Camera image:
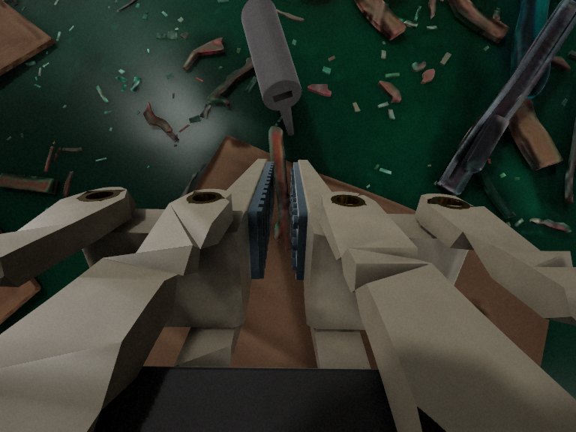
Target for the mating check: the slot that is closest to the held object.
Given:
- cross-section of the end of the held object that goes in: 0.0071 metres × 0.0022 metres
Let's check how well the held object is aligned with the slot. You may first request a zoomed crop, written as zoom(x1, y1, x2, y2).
zoom(180, 60, 340, 220)
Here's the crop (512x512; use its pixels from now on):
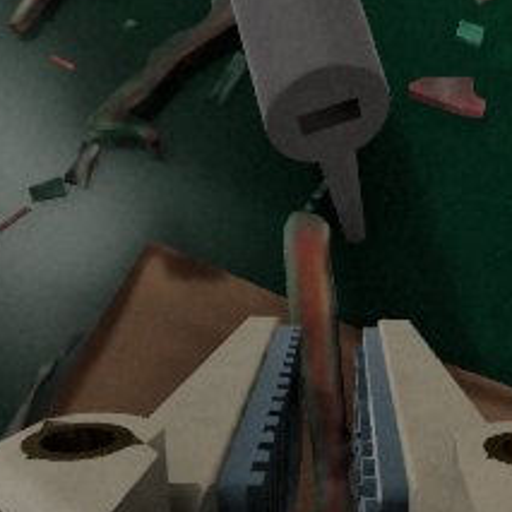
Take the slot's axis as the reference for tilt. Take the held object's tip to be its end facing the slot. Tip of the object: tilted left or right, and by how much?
Right by 9°
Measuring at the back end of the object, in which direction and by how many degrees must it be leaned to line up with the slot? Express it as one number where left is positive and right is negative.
-9°
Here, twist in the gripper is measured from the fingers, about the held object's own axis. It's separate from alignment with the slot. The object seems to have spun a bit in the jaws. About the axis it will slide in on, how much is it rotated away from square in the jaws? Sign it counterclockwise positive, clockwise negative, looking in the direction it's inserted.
8°
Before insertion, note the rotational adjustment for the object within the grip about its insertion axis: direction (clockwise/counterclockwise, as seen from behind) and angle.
Clockwise, 8°
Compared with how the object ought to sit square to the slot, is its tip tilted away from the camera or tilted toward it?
Toward it
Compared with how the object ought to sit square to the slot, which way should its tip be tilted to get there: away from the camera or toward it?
Away from the camera
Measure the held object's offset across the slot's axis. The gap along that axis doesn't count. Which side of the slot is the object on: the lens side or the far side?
the far side
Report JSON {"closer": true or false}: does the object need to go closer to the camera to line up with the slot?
{"closer": true}
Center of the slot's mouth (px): (328, 117)
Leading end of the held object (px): (303, 212)
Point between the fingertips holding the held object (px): (327, 398)
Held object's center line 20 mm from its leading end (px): (317, 347)
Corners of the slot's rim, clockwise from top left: (295, 117), (357, 97), (361, 117), (301, 136)
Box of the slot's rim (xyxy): [295, 97, 361, 136]
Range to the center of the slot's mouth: 11.6 cm
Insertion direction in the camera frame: [-0.25, -0.94, 0.24]
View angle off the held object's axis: 66 deg
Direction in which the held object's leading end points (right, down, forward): [-0.11, -0.99, 0.05]
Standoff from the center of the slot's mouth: 8 mm
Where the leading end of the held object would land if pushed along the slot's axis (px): (290, 164)
